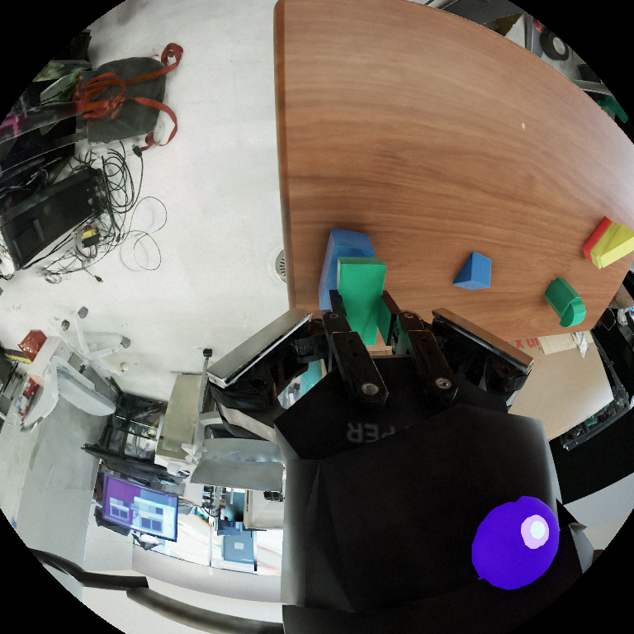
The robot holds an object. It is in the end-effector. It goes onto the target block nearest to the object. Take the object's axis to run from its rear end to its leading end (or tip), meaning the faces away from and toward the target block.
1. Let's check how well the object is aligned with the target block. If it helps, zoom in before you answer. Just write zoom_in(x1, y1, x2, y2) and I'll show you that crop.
zoom_in(280, 210, 420, 350)
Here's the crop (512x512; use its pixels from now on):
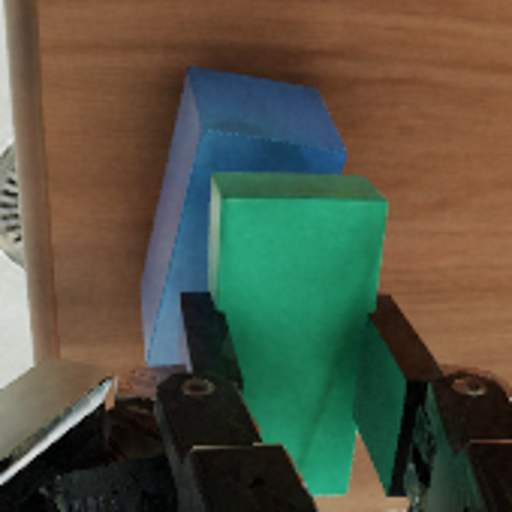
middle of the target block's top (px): (240, 266)
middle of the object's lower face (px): (278, 324)
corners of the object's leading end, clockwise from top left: (211, 170), (366, 174), (332, 454), (198, 456)
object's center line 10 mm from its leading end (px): (287, 348)
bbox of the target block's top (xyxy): [143, 127, 350, 379]
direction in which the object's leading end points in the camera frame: [-0.03, -0.51, 0.86]
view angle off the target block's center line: 37 degrees
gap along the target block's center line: 18.9 mm
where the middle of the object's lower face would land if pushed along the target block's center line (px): (263, 265)
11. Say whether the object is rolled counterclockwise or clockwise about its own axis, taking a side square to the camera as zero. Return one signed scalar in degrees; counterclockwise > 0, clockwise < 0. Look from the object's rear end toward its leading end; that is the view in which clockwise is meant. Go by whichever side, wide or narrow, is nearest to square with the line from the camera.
-22
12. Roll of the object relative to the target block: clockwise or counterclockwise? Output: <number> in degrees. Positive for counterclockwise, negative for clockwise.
9
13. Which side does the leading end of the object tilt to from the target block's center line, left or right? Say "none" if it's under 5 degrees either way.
none
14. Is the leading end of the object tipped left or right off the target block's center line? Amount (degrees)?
3 degrees left
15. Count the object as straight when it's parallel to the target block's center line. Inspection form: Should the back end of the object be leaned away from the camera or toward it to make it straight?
The back end should be leaned 13° away from the camera.
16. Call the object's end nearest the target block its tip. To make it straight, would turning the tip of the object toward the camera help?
Yes
